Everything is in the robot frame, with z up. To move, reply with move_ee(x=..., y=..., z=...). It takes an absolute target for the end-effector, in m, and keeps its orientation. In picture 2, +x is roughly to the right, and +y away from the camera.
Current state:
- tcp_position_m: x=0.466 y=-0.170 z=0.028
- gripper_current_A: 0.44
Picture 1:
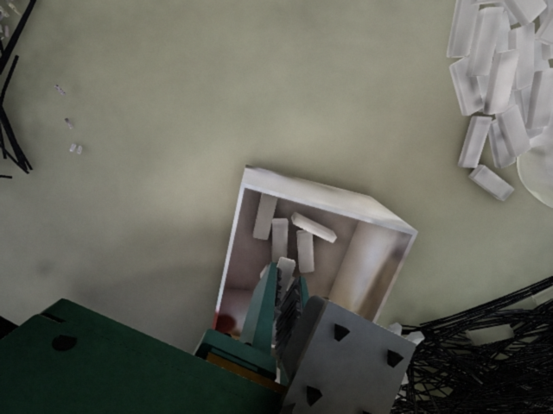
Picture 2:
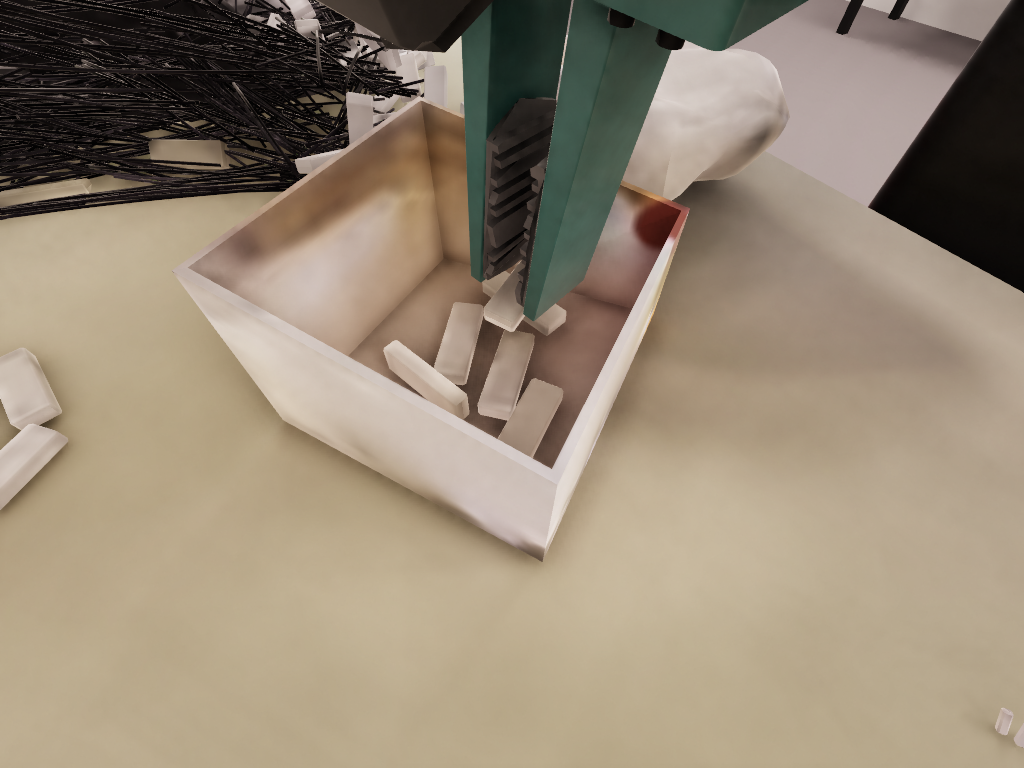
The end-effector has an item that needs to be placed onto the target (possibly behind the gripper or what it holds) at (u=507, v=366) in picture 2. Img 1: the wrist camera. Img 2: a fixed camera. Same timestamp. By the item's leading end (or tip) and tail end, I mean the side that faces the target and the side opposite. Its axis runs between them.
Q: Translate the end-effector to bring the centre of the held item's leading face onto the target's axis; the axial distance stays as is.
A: move_ee(x=0.458, y=-0.190, z=0.028)
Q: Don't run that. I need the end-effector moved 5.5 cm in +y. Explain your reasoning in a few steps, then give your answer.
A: Now at x=0.466 y=-0.170 z=0.028
Move by x=0.000 y=0.055 z=0.000
x: 0.466 + 0.000 = 0.466
y: -0.170 + 0.055 = -0.115
z: 0.028 + 0.000 = 0.028
=> move_ee(x=0.466, y=-0.115, z=0.028)
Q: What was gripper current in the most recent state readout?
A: 0.44 A
